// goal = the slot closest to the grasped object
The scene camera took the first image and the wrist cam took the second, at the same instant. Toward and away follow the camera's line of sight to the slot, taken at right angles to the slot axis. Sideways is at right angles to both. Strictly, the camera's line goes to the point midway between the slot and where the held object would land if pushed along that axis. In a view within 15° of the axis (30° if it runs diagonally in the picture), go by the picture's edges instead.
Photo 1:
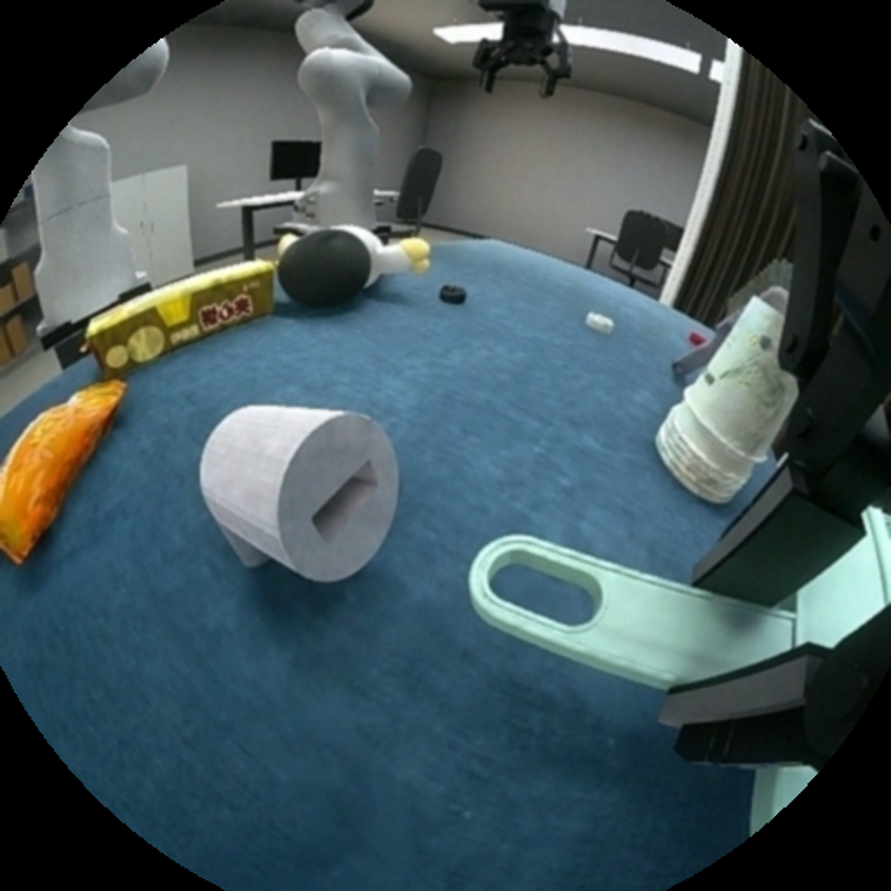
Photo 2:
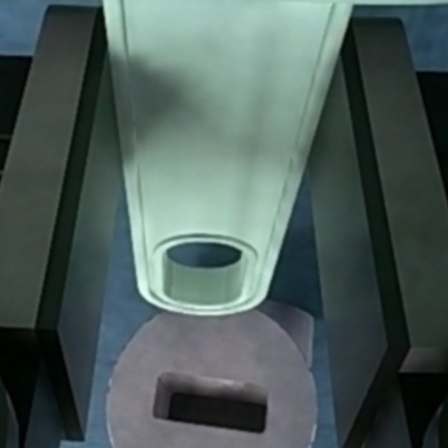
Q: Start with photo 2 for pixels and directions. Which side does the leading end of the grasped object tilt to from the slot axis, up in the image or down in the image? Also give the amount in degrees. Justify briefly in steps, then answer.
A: Leading end at (201, 295)
50 mm back along its center line: (215, 130)
If it were straight, that would be at (170, 174)
The difference has a component of 44.7 px up in the image
At about 7.82 px/mm, that's 44.7 / 7.82 = 5.7 mm
Its back end leans asin(5.7 / 50) = 7° that way, so its leading end points down in the image
Answer: 7 degrees down

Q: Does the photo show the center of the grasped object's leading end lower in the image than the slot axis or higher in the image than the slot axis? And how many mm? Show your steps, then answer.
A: Leading end at (201, 295), slot at (210, 401)
Gap along the axis ≈ 30.3 mm
Pushed straight in, it lands at (211, 336)
Its miss has a component of 65.4 px up in the image
Scale that way ≈ 5.19 px/mm
Offset = 65.4 / 5.19 = 12.6 mm
Answer: 12.6 mm higher

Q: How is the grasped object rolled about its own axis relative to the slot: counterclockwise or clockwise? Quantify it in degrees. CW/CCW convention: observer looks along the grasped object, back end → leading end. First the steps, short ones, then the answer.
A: Across its leading end, its midline runs from (169, 293) to (232, 296)
Matched to the slot, that would run from (169, 290) to (232, 300)
So it's rolled about 6° counterclockwise
Answer: 6 degrees counterclockwise

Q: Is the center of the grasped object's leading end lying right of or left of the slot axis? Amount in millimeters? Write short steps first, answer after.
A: Leading end at (201, 295), slot at (210, 401)
Gap along the axis ≈ 30.3 mm
Pushed straight in, it lands at (211, 336)
Its miss has a component of 1.7 px right
Scale that way ≈ 5.02 px/mm
Offset = 1.7 / 5.02 = 0.3 mm
Answer: 0.3 mm right

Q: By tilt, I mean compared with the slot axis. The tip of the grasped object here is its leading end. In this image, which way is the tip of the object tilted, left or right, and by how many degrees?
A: Left, 6 degrees

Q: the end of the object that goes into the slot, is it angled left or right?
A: left
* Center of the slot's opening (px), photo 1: (348, 500)
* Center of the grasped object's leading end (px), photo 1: (475, 564)
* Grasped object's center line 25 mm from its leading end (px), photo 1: (582, 607)
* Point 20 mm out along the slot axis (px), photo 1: (418, 521)
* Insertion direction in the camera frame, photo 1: [-0.88, -0.12, 0.47]
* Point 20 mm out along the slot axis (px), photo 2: (203, 383)
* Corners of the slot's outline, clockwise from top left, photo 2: (158, 370), (269, 385), (264, 434), (151, 417)
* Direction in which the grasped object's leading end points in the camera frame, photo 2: [-0.02, 0.57, 0.82]
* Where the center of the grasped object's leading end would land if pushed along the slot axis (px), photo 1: (368, 531)
